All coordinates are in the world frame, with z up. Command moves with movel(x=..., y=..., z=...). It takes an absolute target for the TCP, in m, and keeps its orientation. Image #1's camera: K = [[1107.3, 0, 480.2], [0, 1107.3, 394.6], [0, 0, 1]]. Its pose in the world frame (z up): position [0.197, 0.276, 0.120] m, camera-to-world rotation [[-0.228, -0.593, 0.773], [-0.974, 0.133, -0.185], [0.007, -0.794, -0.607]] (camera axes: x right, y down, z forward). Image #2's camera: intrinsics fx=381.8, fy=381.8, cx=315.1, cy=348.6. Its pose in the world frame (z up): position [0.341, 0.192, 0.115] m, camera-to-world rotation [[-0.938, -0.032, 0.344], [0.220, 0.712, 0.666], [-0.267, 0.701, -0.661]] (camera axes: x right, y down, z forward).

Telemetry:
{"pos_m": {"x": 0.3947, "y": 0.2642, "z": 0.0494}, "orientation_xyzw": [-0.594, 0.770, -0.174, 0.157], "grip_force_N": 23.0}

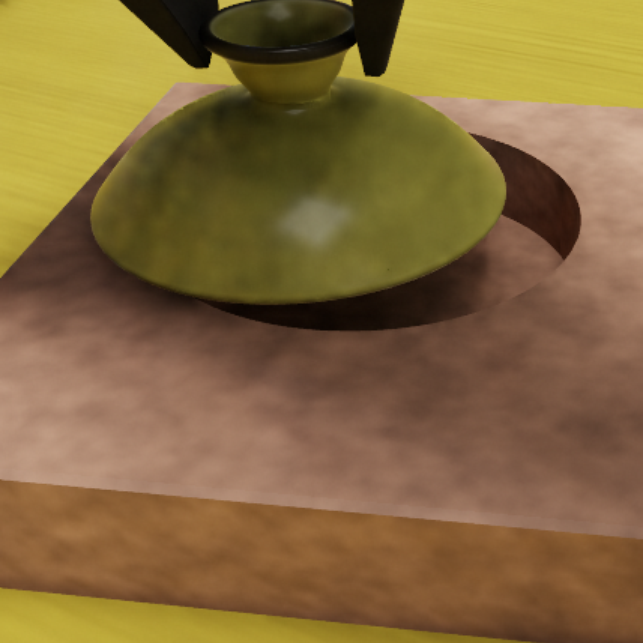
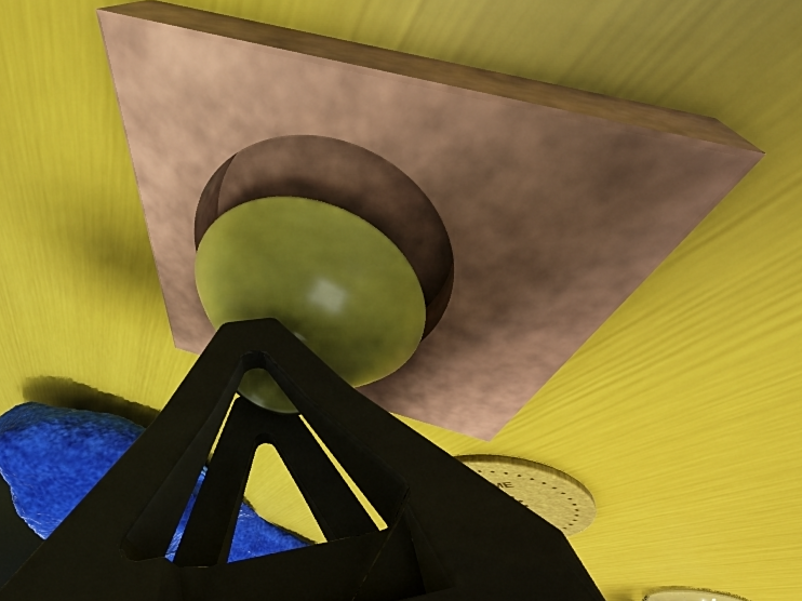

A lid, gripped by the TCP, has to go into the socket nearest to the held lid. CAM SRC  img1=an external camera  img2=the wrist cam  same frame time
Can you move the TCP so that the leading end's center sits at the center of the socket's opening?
movel(x=0.3888, y=0.2531, z=0.0483)
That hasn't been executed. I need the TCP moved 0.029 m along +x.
movel(x=0.4237, y=0.2642, z=0.0494)
